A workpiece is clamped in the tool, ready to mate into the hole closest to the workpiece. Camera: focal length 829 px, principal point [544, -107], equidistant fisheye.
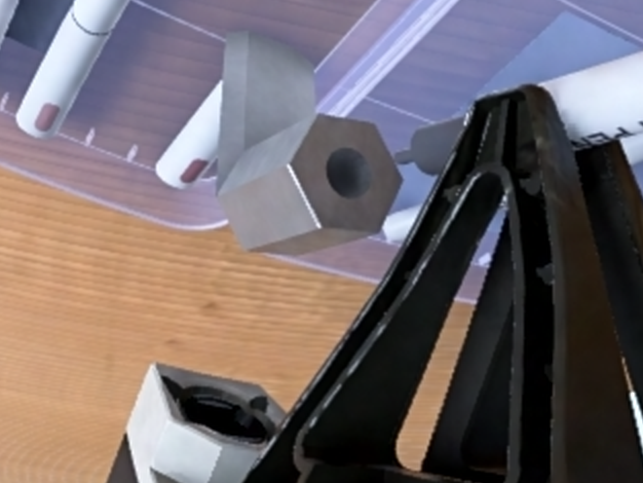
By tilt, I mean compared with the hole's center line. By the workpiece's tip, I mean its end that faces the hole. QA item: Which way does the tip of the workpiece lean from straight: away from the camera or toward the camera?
The tip leans 3° toward the camera.
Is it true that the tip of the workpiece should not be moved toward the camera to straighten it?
Yes
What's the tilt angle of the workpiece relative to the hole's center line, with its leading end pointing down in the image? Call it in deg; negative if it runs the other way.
-6
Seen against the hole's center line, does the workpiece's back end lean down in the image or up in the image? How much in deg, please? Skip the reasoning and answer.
down, 6 degrees
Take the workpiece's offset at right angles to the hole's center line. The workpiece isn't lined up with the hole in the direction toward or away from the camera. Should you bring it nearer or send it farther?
Nearer
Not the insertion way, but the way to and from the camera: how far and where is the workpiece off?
2.0 mm too far from the camera
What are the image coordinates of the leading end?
[395, 158]
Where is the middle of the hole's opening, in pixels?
[348, 173]
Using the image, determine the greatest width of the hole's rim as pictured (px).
53 px
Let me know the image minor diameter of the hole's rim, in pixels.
43 px
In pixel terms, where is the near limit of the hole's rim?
[327, 181]
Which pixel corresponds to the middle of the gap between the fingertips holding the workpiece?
[546, 107]
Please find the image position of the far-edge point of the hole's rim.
[368, 165]
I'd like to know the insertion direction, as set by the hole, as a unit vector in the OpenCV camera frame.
[-0.68, 0.46, 0.57]
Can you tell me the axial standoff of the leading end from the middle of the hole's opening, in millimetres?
13.3 mm
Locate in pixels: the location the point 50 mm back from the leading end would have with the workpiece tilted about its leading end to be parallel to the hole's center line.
[591, 75]
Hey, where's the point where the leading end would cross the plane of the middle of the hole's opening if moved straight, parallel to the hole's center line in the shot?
[358, 174]
